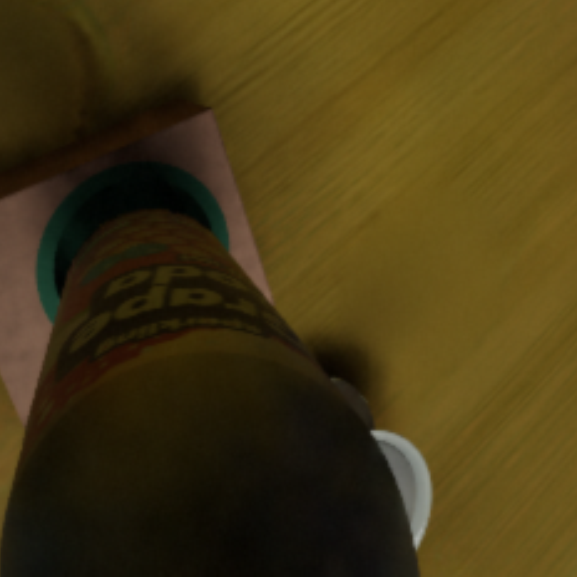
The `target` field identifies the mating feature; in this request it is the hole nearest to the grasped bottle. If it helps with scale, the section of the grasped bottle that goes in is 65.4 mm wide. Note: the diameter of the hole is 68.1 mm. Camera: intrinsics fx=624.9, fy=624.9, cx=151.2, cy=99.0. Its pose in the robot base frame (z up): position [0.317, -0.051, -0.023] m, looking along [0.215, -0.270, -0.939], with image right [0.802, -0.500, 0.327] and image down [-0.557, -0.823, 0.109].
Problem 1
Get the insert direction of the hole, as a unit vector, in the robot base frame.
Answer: [0.00, 0.00, -1.00]
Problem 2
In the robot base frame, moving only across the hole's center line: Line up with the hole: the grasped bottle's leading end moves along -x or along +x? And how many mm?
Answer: 3.9 mm +x
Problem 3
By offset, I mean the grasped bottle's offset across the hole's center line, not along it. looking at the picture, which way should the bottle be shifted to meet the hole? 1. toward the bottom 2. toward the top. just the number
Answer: 2
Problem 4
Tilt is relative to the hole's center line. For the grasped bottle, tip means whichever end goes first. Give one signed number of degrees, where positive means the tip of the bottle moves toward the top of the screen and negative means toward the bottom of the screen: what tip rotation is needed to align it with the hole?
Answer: 7
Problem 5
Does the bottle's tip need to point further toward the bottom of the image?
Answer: No
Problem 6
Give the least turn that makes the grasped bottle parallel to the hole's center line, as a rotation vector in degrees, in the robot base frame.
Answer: [14, 9, 0]
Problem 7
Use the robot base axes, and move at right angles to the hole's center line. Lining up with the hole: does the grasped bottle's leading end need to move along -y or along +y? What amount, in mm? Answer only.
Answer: 4.5 mm +y
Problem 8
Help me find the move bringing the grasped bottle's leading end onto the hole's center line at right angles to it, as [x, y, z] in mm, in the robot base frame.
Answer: [3.9, 4.5, 0.0]
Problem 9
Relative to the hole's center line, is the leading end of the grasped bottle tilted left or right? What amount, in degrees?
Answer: 15 degrees right
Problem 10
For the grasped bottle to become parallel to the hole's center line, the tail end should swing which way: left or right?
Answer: Right
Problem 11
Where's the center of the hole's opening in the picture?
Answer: (137, 260)
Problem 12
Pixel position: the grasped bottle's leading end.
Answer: (151, 295)
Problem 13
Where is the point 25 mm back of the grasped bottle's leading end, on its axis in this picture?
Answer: (156, 318)
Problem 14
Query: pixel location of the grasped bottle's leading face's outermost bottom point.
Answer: (152, 381)
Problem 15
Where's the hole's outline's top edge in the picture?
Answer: (137, 178)
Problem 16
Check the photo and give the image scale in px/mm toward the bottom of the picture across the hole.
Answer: 2.4
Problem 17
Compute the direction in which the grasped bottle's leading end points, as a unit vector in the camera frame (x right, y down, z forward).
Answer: [-0.07, 0.00, 1.00]
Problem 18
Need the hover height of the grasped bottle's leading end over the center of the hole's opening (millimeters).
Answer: 19.9
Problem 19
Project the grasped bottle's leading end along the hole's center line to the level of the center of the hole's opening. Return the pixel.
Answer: (135, 275)
